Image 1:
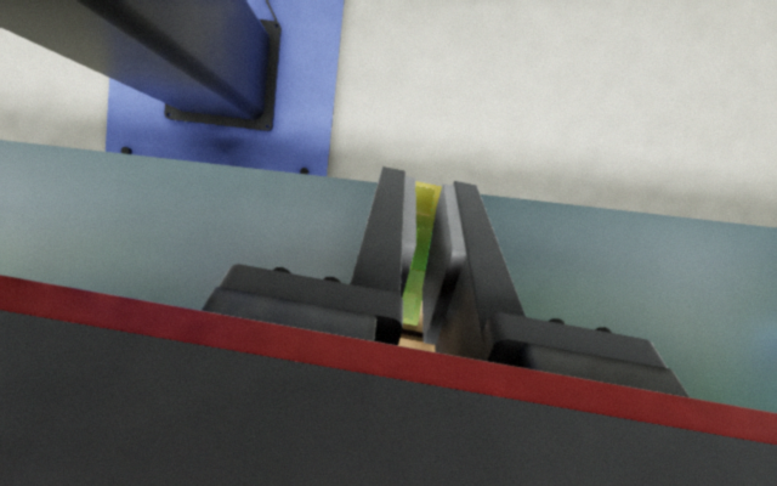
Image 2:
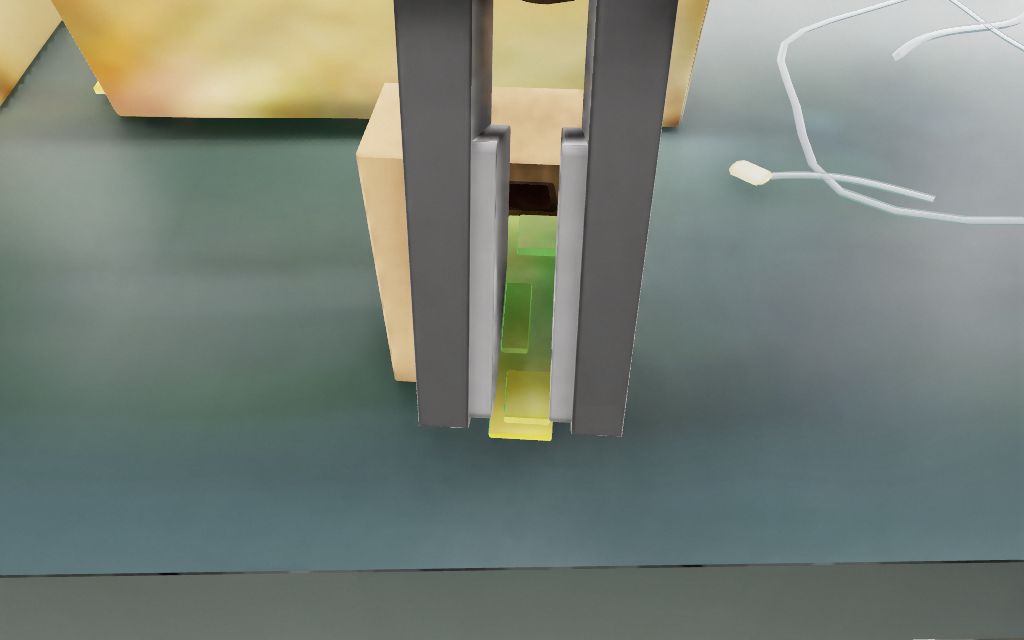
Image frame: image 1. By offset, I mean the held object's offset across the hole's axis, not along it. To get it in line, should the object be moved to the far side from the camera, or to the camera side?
To the camera side, 2 mm.

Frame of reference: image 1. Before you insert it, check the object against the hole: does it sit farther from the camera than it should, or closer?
Farther

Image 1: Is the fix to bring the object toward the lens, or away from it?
Toward the lens, 2 mm.

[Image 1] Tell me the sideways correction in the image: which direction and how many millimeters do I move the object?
Right, 3 mm

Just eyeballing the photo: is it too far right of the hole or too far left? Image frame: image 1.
It's too far left.

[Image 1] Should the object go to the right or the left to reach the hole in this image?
The right

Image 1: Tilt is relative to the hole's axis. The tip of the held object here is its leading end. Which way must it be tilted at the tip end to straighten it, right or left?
left

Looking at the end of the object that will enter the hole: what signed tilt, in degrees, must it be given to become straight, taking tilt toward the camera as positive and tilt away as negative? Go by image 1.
-11.4°
